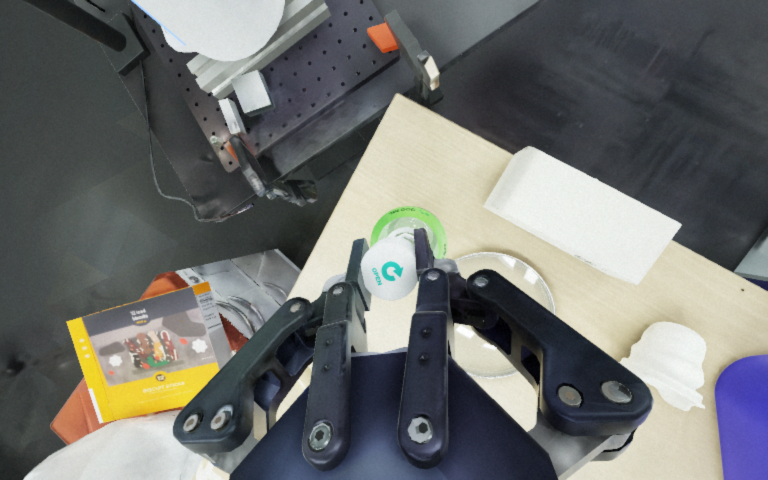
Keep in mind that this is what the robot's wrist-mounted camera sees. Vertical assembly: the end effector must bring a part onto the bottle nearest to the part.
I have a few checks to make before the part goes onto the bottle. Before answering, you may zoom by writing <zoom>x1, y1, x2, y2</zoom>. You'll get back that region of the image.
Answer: <zoom>350, 210, 450, 310</zoom>
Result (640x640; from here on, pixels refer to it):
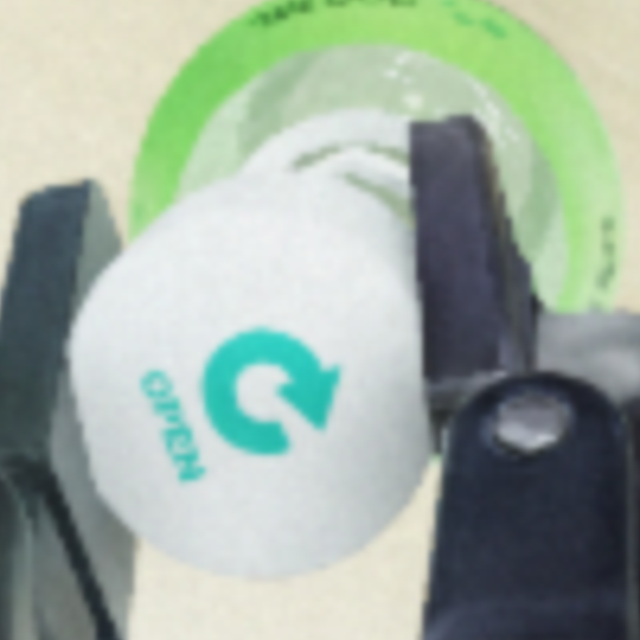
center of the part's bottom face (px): (281, 337)
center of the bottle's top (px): (350, 282)
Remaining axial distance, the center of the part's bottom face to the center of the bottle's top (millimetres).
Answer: Can't tell exactly from nearly end-on: probably 13 to 32 mm. A look from the side would settle it.
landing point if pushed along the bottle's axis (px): (302, 300)
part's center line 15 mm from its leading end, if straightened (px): (263, 368)
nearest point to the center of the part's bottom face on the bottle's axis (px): (335, 316)
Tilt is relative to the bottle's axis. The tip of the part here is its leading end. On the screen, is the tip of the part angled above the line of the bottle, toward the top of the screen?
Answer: Yes
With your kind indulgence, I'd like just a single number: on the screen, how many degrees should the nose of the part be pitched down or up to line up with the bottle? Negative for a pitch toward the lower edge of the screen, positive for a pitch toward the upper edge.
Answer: -3.0°
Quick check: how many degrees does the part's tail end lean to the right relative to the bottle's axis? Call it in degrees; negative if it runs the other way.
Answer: -1.1
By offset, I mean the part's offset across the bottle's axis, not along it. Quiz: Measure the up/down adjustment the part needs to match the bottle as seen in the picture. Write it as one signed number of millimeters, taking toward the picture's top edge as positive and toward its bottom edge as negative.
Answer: +1.9 mm
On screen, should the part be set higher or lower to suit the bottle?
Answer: higher
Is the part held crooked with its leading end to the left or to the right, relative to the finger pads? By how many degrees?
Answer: right, 0.1 degrees
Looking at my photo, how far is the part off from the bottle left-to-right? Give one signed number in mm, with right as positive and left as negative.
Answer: -4.7 mm
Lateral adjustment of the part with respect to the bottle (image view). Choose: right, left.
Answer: Right
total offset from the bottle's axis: 5.1 mm
